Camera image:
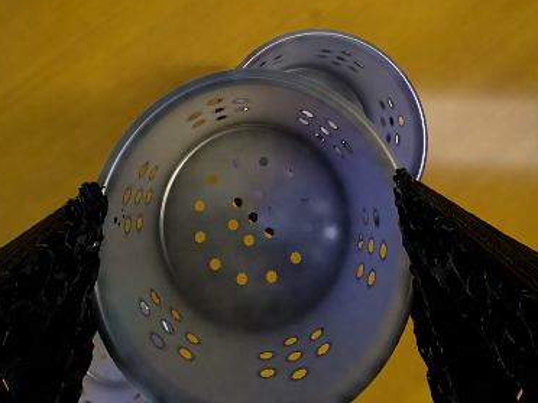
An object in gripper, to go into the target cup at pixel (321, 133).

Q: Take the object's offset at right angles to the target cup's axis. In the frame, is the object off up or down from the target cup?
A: down

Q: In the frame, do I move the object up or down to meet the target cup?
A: up

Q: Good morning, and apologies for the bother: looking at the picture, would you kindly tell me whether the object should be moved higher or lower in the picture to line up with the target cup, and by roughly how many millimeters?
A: Higher, by 25 mm

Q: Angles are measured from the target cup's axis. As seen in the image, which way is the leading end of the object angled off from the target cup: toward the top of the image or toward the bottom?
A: bottom

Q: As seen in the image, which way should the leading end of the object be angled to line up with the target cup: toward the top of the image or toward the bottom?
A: top

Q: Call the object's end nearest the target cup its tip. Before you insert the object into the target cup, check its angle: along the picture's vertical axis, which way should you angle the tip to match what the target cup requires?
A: Up

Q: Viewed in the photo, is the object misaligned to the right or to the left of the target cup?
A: Left

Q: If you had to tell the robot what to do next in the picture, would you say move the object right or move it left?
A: I'd say move it right.
